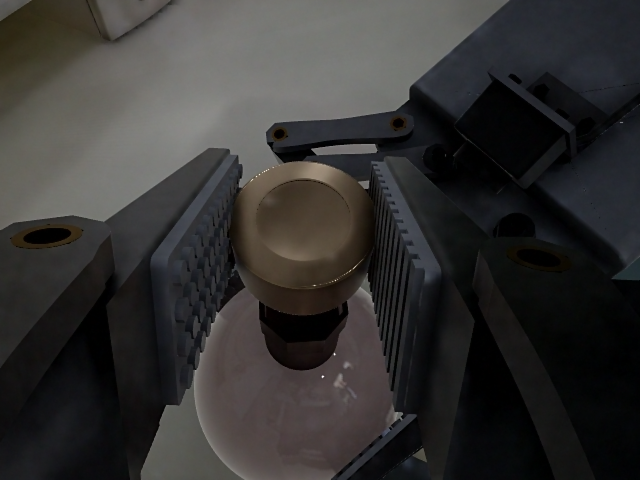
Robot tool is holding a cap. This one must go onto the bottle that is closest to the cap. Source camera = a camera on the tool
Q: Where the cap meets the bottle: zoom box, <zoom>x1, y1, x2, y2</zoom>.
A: <zoom>210, 150, 450, 390</zoom>
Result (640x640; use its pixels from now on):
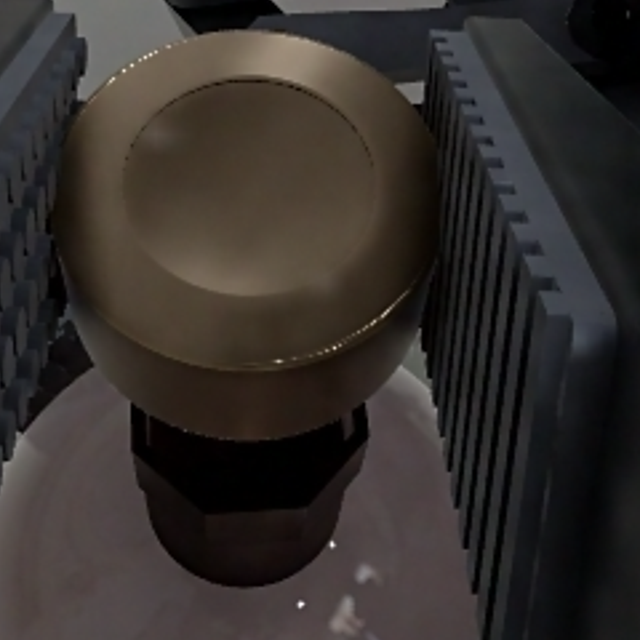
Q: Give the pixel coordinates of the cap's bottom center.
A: [248, 276]
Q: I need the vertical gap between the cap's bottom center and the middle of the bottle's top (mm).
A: 20.1 mm
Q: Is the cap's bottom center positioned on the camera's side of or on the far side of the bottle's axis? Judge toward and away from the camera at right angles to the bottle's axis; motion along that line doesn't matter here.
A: far side
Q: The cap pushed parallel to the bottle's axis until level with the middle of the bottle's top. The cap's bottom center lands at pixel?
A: [245, 374]
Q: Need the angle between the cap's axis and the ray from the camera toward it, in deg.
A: 28.0°
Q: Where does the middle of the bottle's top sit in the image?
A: [249, 397]
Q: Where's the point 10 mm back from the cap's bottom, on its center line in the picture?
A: [249, 214]
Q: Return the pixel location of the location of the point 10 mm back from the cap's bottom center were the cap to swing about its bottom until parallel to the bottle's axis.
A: [250, 214]
